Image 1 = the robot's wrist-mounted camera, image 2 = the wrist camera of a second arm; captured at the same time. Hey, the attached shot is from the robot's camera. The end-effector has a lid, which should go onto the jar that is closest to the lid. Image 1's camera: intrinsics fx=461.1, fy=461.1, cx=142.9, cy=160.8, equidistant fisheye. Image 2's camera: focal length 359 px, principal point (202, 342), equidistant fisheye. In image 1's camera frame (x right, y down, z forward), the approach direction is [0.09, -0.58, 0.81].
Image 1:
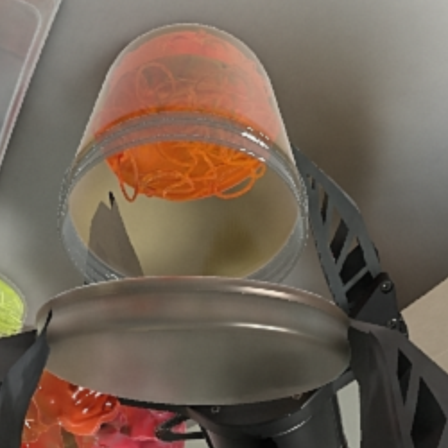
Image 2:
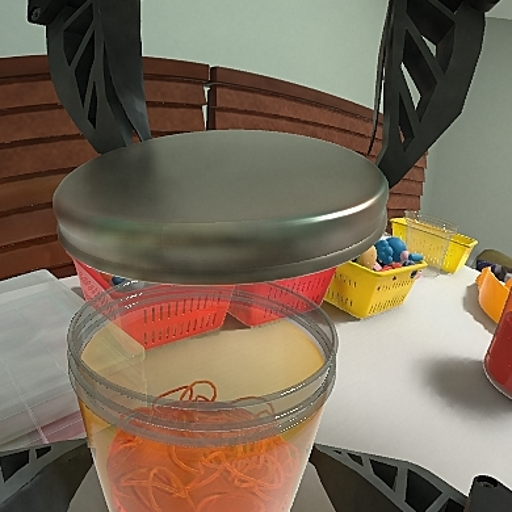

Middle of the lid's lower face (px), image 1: (192, 343)
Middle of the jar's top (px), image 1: (181, 244)
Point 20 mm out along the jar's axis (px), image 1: (179, 293)
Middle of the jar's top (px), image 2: (203, 315)
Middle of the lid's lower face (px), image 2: (220, 194)
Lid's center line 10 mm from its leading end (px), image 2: (218, 157)
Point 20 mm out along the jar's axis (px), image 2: (205, 251)
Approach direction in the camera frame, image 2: [-0.02, 0.86, 0.52]
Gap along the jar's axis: 36 mm
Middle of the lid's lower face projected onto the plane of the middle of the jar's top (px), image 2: (215, 319)
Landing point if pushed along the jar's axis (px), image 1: (194, 246)
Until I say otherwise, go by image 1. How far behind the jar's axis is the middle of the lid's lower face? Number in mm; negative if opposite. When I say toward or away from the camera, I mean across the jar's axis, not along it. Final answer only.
1
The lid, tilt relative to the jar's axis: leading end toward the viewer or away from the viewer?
Toward
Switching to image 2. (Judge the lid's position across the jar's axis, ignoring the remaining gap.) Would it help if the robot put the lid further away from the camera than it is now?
Yes
